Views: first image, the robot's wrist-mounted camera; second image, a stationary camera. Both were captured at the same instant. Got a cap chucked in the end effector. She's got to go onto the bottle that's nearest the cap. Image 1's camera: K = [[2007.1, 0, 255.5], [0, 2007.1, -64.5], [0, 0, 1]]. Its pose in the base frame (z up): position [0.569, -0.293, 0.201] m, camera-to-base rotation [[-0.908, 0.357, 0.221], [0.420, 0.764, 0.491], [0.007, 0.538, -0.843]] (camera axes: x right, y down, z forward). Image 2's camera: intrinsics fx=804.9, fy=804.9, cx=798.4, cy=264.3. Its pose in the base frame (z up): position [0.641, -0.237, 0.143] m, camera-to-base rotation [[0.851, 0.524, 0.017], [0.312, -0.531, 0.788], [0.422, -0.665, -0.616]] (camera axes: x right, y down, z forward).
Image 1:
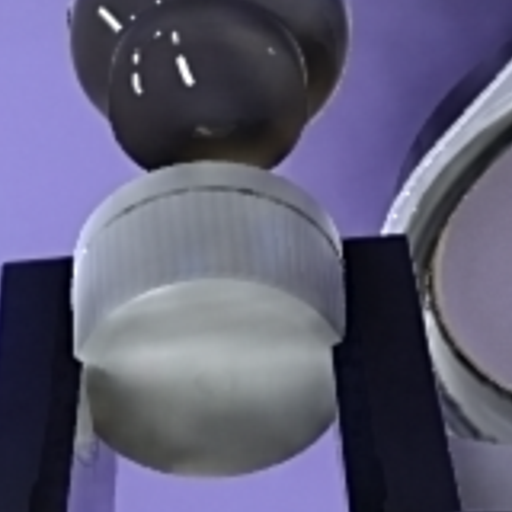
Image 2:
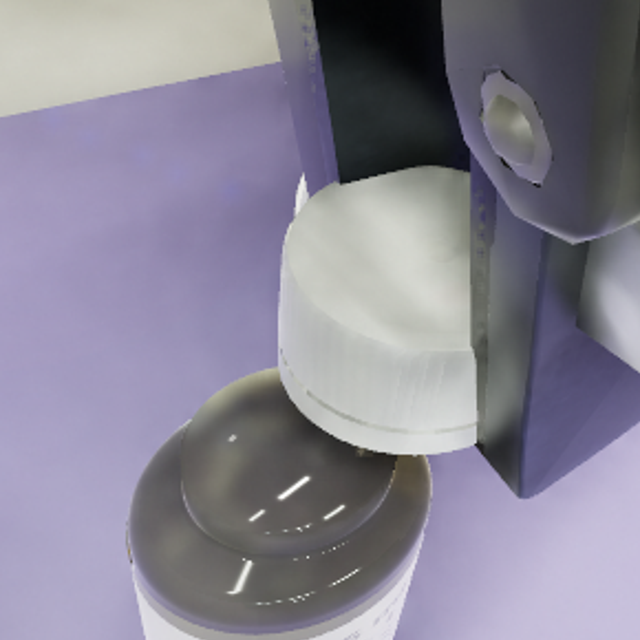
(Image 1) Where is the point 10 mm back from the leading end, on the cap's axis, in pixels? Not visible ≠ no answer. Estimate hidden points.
(211, 351)
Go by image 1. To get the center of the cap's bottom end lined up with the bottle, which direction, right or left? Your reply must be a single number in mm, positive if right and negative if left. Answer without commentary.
-0.3
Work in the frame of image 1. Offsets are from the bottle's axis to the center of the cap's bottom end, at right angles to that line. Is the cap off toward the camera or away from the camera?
away from the camera
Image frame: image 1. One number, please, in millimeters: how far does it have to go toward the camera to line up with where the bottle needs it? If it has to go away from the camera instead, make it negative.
+10.0 mm
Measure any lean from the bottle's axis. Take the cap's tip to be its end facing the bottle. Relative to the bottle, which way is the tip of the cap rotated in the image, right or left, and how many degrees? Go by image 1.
Left, 2 degrees
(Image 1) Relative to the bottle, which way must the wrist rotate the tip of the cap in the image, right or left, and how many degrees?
Right, 2 degrees
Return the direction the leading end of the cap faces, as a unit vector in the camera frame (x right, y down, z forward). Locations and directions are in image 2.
[-0.40, 0.69, 0.60]
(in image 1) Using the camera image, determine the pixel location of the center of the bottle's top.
(207, 111)
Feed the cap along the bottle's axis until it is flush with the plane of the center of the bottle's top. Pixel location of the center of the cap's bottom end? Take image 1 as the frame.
(209, 207)
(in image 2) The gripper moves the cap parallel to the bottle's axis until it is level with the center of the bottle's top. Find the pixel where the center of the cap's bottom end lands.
(411, 396)
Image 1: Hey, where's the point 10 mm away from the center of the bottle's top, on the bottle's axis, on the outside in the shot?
(205, 191)
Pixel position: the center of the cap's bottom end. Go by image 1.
(208, 263)
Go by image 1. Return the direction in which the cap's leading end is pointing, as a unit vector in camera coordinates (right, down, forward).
[-0.04, -0.54, 0.84]
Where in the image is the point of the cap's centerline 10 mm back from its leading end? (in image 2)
(435, 276)
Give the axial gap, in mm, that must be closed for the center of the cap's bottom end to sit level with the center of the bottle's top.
6.9 mm
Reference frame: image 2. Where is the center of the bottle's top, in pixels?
(296, 440)
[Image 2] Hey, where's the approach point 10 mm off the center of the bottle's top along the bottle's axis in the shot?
(301, 373)
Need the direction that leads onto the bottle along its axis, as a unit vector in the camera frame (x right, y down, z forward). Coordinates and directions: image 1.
[-0.01, -0.54, 0.84]
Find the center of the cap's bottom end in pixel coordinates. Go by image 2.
(421, 352)
